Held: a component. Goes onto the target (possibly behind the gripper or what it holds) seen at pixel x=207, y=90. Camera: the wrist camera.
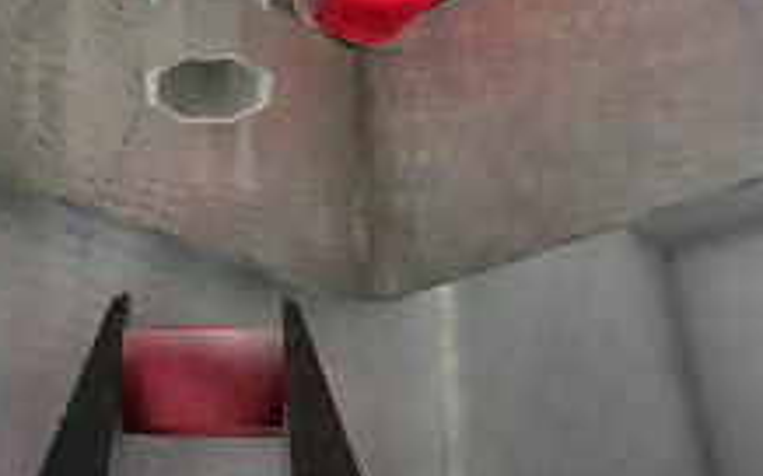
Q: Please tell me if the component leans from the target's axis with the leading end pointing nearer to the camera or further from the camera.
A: Nearer
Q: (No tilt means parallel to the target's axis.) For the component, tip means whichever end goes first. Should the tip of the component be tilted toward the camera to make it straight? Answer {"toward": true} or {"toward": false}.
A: {"toward": false}
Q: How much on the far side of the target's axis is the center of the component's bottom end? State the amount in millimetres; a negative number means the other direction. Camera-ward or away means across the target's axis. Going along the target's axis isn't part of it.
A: +10
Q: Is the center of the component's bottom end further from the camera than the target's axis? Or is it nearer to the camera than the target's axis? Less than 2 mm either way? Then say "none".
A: Further
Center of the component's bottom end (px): [204, 333]
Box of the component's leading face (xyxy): [117, 323, 292, 340]
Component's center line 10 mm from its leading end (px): [203, 410]
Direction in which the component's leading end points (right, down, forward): [0.01, -0.98, 0.18]
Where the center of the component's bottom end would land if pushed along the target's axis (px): [207, 129]
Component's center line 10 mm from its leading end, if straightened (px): [203, 408]
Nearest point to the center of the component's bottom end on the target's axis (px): [204, 307]
